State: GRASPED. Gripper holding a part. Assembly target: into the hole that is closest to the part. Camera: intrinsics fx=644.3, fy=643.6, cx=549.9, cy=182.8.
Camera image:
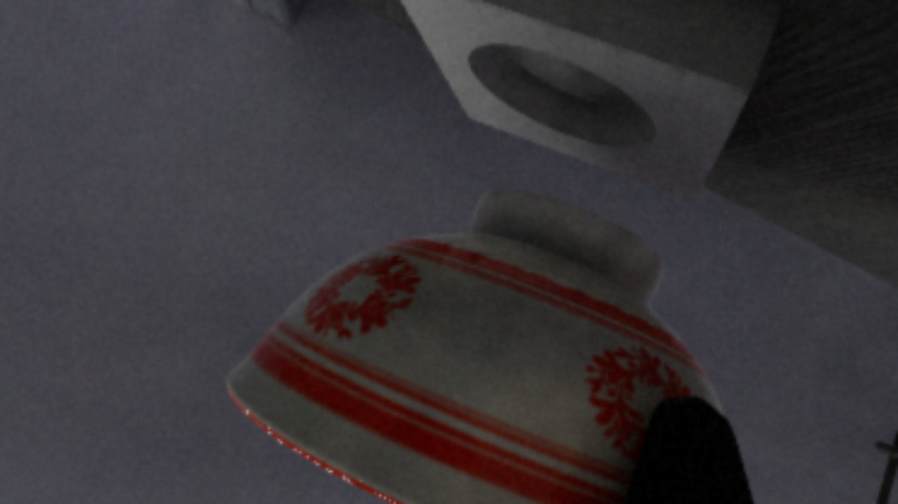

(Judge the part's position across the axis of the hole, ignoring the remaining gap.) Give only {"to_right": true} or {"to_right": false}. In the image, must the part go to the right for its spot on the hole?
{"to_right": false}
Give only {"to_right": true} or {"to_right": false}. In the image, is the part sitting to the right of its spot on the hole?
{"to_right": true}
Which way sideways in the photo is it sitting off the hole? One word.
right
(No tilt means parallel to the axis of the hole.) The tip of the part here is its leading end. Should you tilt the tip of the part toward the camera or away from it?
toward
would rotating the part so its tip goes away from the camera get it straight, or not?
no
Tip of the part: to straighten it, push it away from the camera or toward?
Toward
